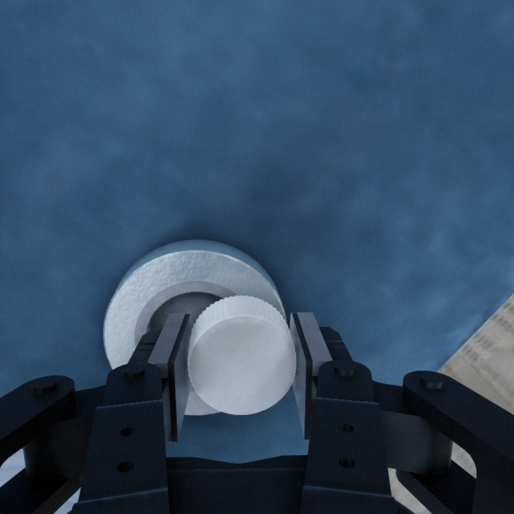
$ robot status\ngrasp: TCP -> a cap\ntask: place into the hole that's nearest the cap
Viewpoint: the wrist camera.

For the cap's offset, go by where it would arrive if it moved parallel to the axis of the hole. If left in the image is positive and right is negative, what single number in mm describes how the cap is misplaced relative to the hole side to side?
-14.7 mm
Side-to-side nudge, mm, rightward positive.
-14.7 mm
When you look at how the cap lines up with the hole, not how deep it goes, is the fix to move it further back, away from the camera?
Yes
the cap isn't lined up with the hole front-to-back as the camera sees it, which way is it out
forward, toward the camera
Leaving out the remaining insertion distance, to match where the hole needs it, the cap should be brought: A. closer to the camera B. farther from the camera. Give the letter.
B
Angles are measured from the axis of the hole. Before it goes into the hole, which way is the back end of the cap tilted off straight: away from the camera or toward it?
The back end is tilted 6° toward the camera.
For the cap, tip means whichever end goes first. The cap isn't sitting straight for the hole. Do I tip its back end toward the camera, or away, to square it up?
Away
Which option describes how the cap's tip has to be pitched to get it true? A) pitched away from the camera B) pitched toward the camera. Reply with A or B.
B
